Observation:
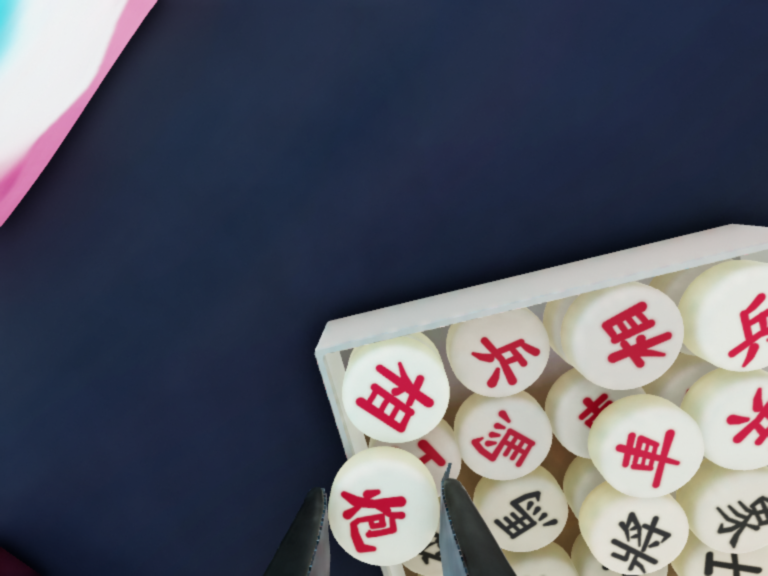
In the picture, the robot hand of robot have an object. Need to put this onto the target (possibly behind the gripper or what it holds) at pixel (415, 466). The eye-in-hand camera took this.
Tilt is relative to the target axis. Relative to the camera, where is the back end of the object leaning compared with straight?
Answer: Toward the camera
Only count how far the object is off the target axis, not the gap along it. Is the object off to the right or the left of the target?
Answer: It's off to the left.
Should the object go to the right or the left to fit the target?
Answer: It should go to the right.
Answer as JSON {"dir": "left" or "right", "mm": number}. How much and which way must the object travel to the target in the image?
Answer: {"dir": "right", "mm": 8.7}
